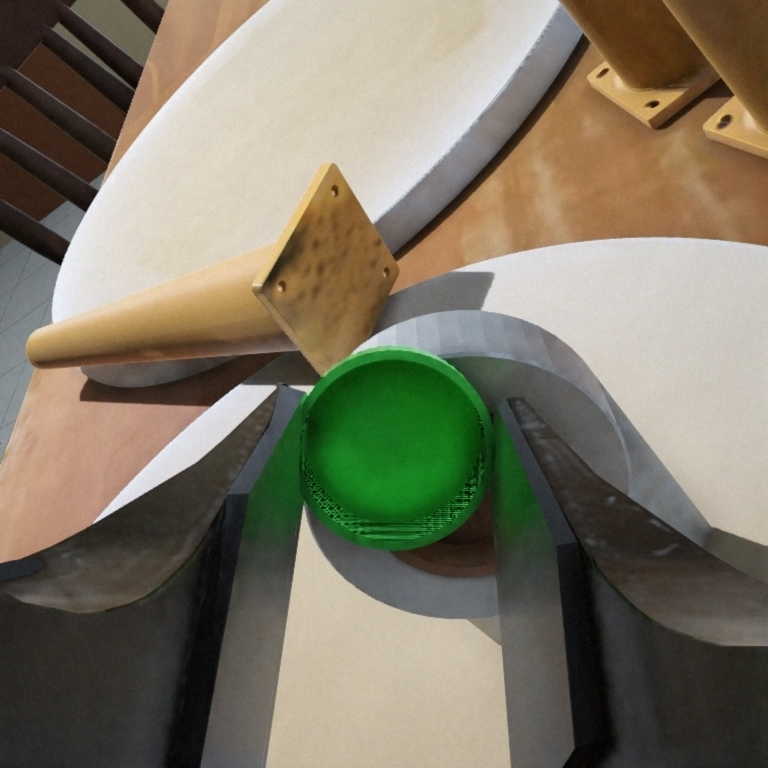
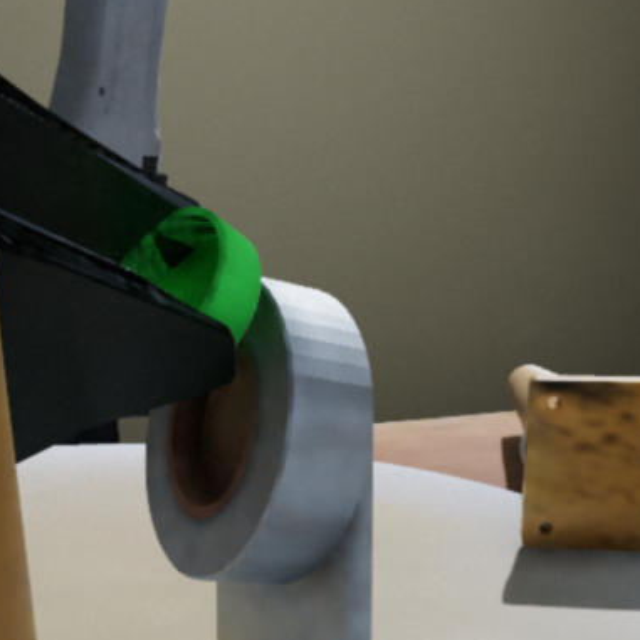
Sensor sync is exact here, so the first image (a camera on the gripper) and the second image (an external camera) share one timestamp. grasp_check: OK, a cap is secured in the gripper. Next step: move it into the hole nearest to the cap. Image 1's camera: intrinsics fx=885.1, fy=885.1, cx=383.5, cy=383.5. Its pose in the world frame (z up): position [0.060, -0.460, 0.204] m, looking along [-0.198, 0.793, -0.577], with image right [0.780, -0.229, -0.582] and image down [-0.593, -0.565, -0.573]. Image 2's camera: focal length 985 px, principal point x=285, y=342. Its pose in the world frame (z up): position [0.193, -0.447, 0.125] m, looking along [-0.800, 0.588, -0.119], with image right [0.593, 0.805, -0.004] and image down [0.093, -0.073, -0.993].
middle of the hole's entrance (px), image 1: x=466, y=499
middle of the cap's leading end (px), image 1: x=392, y=436
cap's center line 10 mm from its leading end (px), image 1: x=393, y=449
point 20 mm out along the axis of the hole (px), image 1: x=476, y=569
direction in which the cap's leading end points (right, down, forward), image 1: [-0.01, -0.15, 0.99]
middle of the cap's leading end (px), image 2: x=204, y=308
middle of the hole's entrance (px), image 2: x=208, y=422
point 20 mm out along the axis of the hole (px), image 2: x=116, y=409
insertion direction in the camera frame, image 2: [0.85, 0.17, 0.51]
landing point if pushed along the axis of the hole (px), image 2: x=227, y=313
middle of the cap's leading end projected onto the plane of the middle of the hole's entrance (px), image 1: x=392, y=420
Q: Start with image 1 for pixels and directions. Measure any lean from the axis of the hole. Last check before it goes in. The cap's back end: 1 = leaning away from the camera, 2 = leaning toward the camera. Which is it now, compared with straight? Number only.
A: 2
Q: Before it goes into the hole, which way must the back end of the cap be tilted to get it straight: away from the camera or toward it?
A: The back end must be tilted 20° away from the camera.
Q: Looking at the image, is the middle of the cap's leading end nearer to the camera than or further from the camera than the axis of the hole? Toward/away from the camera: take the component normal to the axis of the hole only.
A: nearer
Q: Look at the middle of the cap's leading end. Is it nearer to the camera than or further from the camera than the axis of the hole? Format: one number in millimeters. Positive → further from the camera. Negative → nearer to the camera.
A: -19
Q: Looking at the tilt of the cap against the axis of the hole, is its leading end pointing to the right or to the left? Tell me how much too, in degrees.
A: left, 2°
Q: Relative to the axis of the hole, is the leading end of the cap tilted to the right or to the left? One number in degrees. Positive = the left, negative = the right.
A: +2
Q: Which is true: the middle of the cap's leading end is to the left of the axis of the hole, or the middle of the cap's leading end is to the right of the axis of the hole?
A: left
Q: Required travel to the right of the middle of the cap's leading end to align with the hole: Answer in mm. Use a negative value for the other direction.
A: +13
